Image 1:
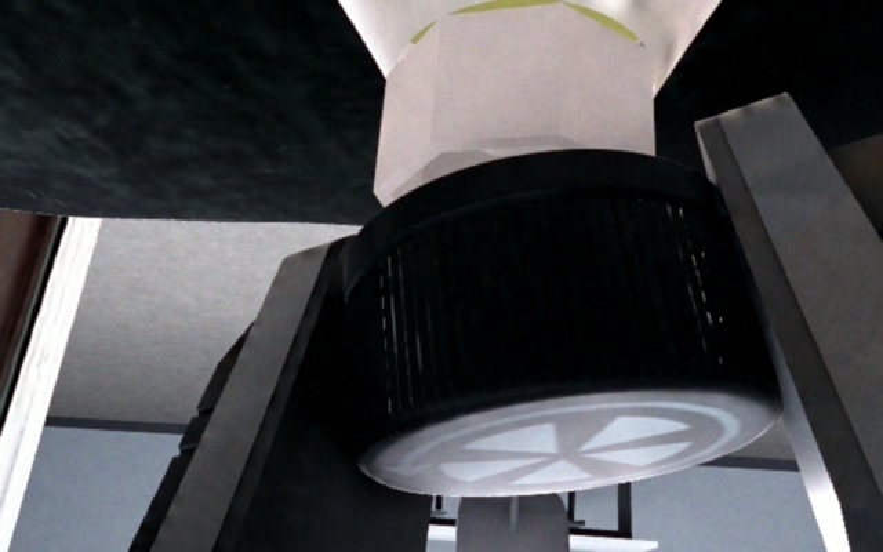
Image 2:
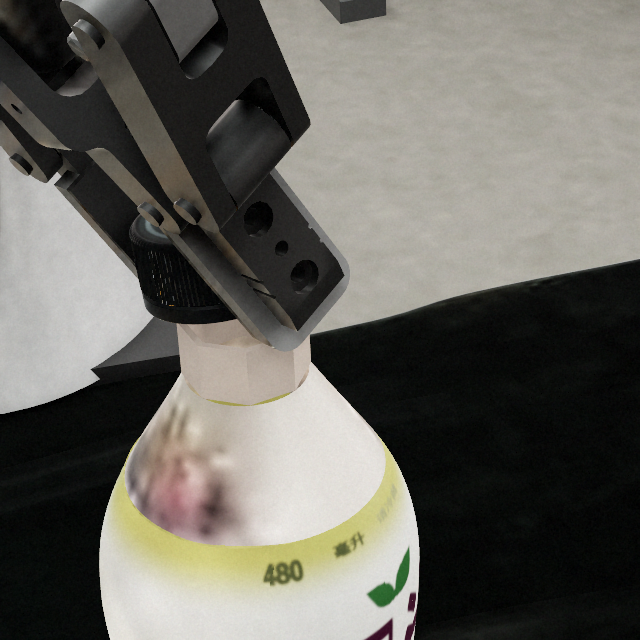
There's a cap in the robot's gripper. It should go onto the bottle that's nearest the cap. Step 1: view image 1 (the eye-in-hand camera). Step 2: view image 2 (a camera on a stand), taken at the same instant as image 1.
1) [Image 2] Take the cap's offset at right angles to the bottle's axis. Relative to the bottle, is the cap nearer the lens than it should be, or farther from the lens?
Farther
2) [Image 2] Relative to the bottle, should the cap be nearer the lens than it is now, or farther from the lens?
Nearer
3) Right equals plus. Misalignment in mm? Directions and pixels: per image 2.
-3.1 mm
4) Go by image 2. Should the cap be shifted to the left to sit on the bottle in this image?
No
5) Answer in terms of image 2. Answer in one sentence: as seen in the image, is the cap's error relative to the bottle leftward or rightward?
Its error is leftward.
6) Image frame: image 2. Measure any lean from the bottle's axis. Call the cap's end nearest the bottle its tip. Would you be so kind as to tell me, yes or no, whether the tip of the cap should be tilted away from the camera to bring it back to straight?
Yes
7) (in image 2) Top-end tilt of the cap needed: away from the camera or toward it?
The top end needs tilting 8° toward the camera.
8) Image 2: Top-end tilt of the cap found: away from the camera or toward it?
The top end is tilted 8° away from the camera.
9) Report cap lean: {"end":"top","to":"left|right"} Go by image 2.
{"end":"top","to":"left"}
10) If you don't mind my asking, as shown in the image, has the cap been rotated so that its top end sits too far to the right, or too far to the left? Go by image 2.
Its top end sits 7° too far to the left.
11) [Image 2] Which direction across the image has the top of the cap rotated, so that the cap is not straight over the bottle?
Left
